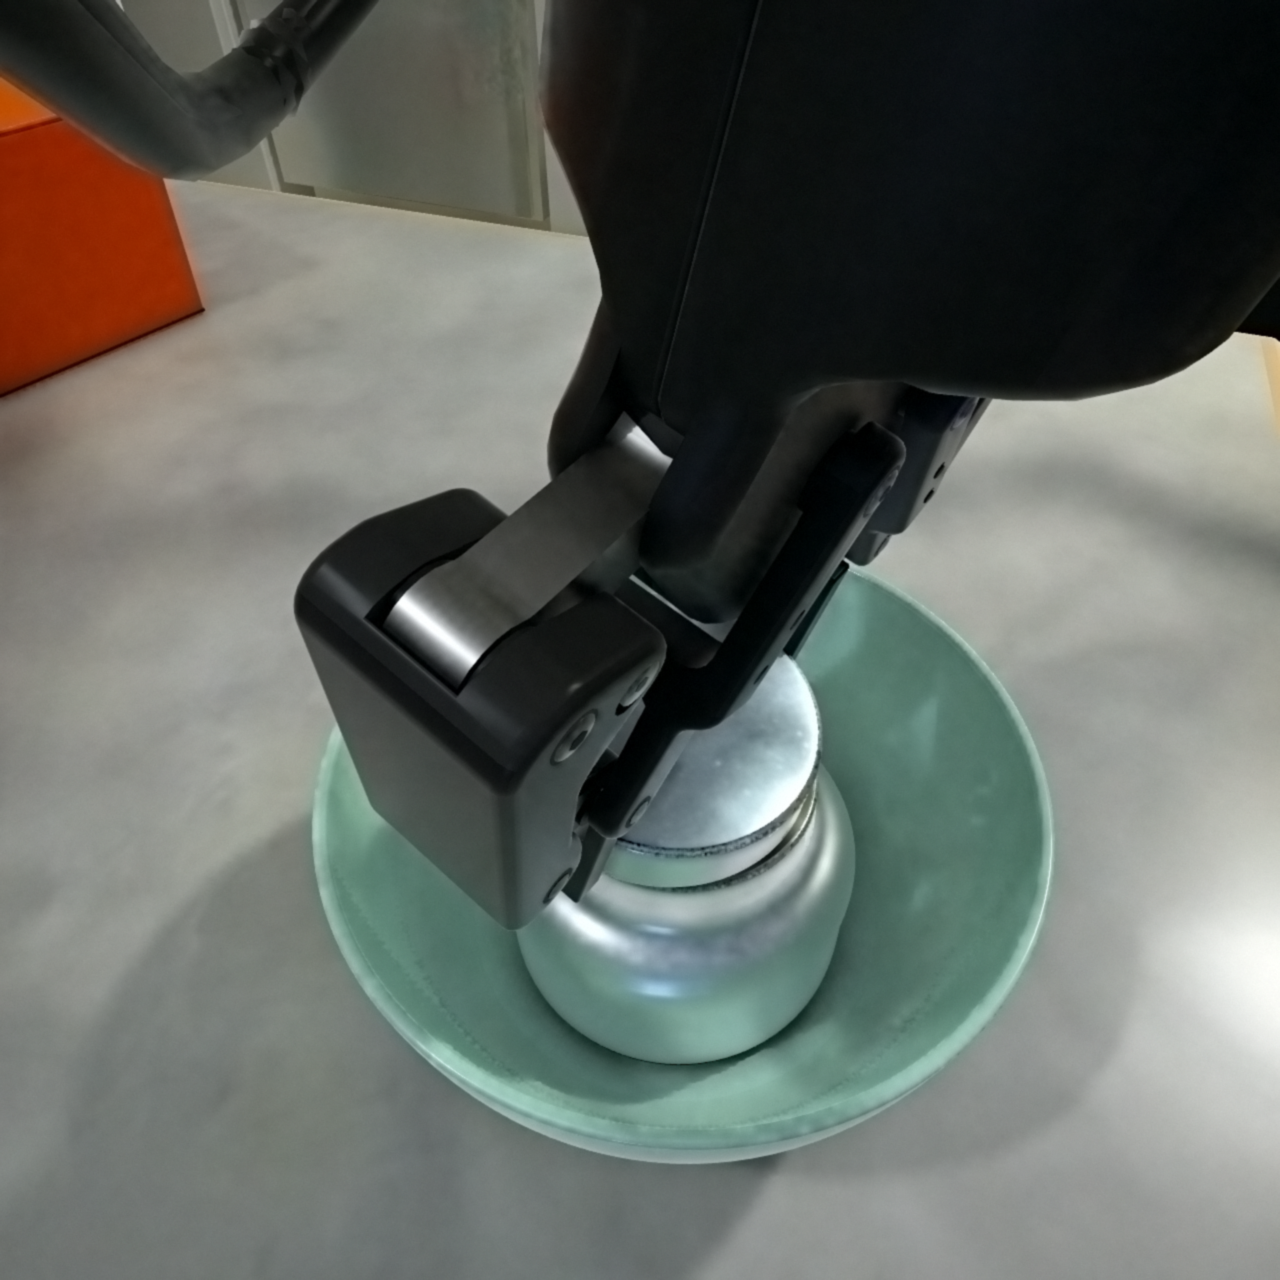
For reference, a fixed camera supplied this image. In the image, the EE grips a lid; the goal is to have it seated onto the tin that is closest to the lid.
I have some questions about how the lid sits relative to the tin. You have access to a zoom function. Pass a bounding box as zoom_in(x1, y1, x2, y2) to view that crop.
zoom_in(260, 500, 860, 1100)
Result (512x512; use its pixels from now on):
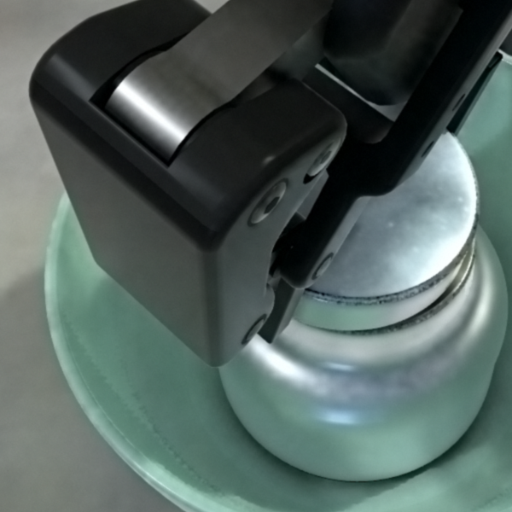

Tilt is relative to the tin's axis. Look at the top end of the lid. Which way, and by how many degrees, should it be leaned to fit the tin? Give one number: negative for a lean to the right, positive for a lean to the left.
+7°

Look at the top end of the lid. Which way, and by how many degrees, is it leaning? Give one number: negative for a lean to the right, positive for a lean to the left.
-7°

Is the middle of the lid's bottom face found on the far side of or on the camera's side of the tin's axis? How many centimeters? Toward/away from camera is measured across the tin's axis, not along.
Far side, 0.1 cm

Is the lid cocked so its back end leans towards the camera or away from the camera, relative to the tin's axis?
Towards

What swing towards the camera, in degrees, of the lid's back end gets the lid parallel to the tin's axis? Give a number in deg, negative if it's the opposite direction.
-5

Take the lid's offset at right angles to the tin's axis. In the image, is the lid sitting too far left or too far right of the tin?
Left

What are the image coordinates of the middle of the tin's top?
[358, 228]

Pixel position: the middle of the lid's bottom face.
[340, 209]

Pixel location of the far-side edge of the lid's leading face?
[345, 110]

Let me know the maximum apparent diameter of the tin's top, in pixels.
236 px

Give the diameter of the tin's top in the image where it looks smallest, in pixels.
192 px

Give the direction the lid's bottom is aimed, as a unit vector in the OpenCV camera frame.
[-0.12, 0.62, 0.77]

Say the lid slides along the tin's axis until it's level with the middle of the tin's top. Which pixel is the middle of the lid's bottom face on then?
[340, 222]

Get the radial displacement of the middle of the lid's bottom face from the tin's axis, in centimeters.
0.5 cm
